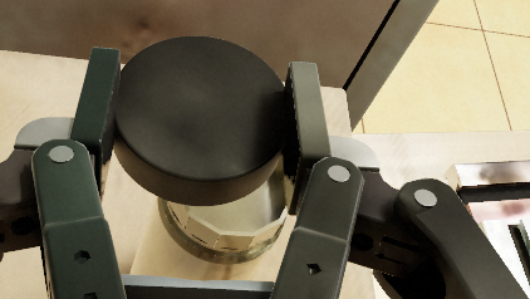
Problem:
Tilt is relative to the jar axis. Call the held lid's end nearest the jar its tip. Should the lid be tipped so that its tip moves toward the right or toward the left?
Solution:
Its tip should move toward the left.
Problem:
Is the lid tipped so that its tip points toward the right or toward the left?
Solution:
Its tip points toward the right.
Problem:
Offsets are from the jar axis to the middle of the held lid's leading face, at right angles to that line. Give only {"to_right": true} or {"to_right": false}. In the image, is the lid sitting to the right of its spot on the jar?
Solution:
{"to_right": false}
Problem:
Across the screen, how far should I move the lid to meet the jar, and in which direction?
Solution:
15.5 mm to the right
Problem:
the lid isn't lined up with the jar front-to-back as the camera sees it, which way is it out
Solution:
forward, toward the camera
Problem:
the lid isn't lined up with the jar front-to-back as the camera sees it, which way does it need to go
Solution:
back, away from the camera
